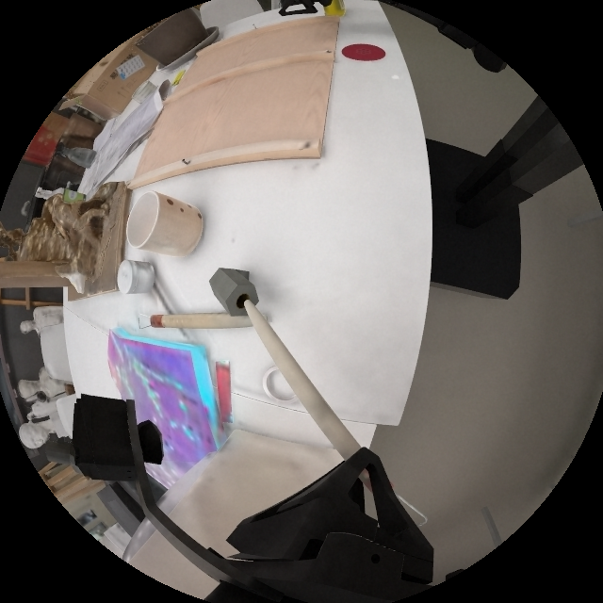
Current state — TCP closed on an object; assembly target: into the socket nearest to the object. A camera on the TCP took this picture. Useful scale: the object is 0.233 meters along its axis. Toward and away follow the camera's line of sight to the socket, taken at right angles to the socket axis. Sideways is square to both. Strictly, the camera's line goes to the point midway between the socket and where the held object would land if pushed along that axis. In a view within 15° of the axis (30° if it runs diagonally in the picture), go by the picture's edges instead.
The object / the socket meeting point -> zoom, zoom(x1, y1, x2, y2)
zoom(210, 250, 310, 350)
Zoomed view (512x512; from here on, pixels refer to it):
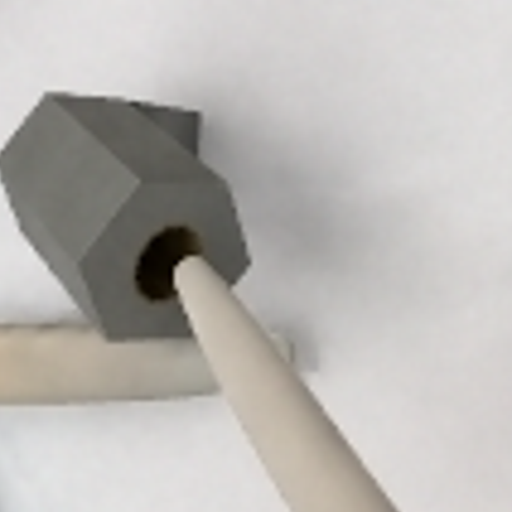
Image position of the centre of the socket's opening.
[167, 264]
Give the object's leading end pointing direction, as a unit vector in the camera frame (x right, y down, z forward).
[-0.54, -0.60, 0.59]
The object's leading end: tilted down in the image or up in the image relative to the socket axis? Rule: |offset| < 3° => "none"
Up
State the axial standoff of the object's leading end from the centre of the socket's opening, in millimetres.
6.6 mm
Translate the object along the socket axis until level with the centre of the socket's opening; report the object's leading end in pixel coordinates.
[171, 252]
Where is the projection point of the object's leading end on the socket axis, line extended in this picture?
[182, 278]
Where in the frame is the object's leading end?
[186, 267]
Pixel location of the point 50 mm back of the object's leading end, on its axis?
[306, 454]
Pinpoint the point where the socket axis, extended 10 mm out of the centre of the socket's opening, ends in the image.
[190, 286]
